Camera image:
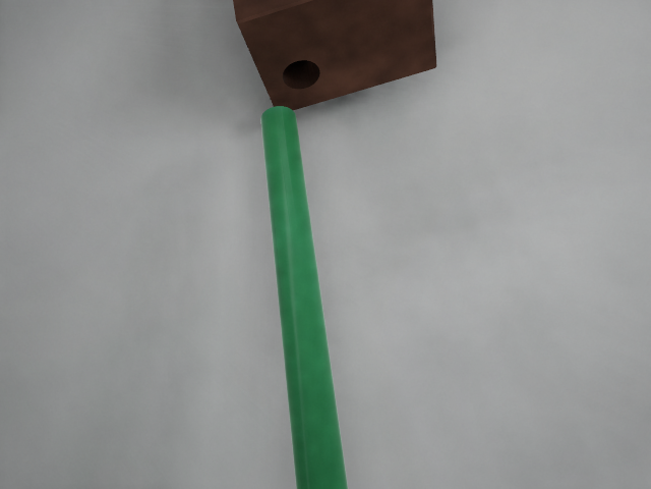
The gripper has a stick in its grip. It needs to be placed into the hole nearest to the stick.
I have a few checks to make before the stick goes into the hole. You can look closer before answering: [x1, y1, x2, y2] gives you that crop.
[190, 30, 410, 250]
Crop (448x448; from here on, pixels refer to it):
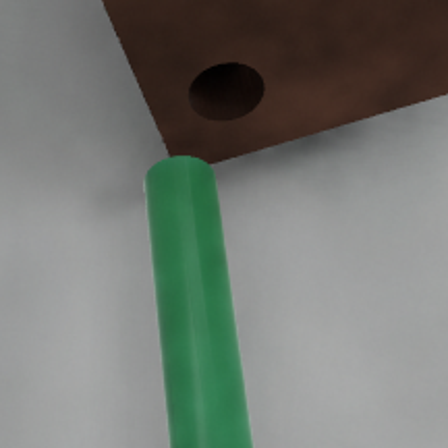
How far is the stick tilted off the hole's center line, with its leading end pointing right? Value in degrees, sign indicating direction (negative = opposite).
+3
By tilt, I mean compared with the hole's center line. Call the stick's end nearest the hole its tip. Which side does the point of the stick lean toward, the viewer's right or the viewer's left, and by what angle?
The viewer's right, 3°
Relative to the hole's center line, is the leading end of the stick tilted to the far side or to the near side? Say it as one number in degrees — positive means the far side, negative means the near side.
+1
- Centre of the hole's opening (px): (226, 92)
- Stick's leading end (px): (180, 182)
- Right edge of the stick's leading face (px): (215, 176)
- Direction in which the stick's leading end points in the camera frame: [-0.13, -0.85, 0.51]
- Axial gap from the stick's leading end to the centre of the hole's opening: 12.3 mm
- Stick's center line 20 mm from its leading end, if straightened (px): (207, 332)
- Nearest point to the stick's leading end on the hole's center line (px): (244, 172)
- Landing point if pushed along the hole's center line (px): (165, 101)
